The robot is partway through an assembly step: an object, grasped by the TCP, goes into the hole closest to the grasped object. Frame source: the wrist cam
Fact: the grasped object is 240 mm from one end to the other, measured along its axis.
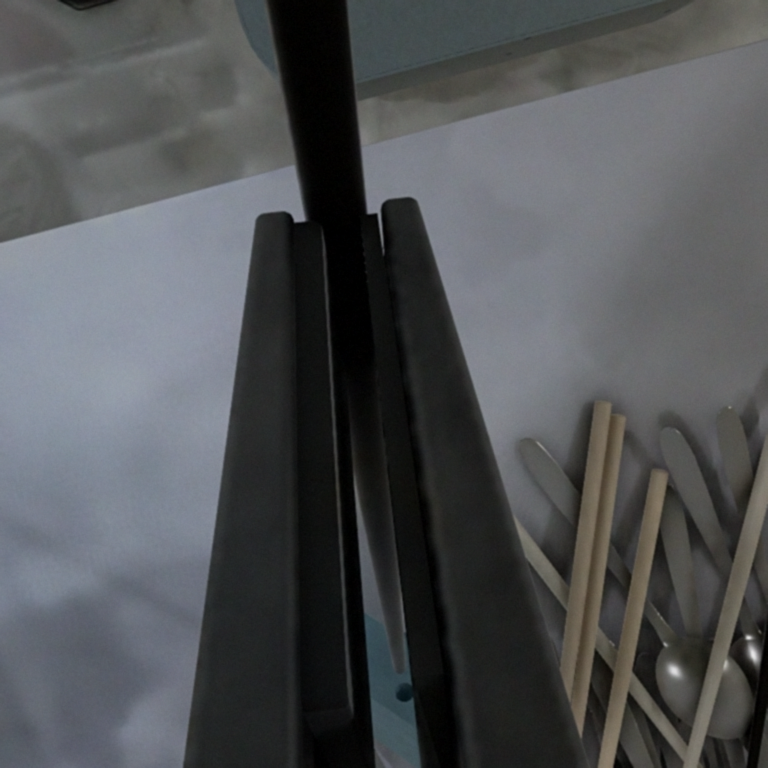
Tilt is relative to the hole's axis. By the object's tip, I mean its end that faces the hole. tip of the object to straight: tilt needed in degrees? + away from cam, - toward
-13.4°

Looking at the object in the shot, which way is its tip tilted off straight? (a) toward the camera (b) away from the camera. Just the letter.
b
